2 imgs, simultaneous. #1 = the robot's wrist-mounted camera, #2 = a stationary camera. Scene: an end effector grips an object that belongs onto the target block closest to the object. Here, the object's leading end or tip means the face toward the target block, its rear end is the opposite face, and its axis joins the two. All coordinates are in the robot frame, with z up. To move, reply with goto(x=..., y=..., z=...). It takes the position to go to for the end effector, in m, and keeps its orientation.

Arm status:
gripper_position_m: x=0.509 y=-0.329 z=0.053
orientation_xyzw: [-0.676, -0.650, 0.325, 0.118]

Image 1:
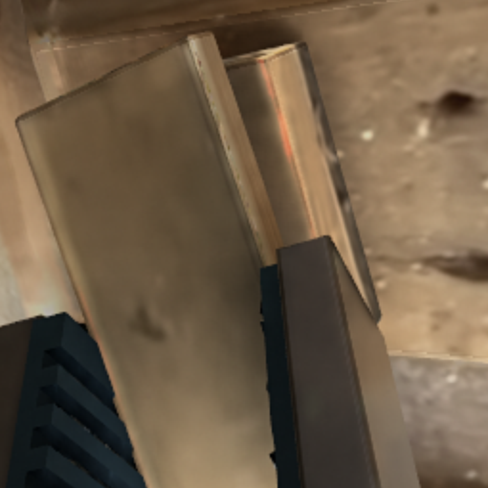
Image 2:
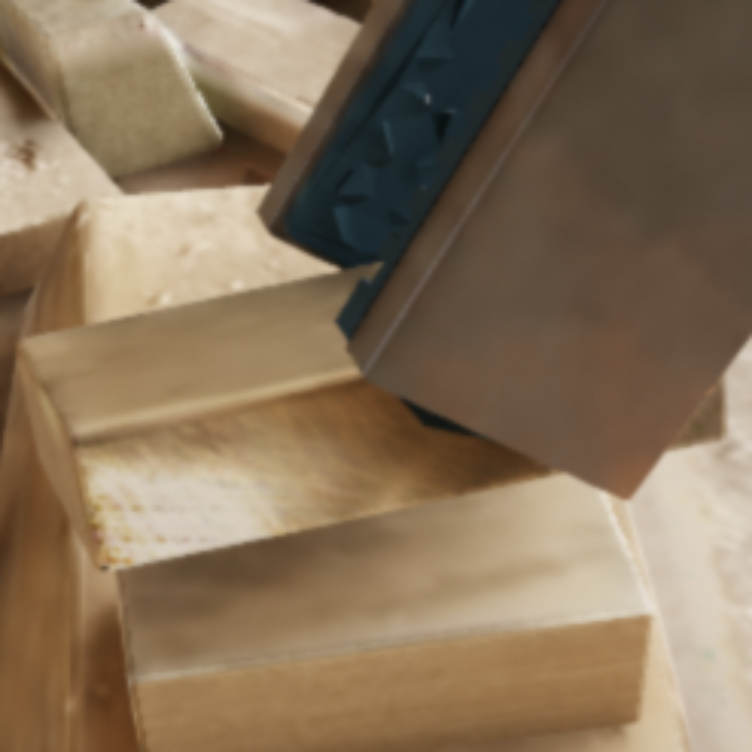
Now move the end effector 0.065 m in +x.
goto(x=0.574, y=-0.329, z=0.053)
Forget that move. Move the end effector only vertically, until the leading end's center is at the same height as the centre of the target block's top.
goto(x=0.509, y=-0.329, z=0.042)
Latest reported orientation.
[-0.676, -0.650, 0.325, 0.118]
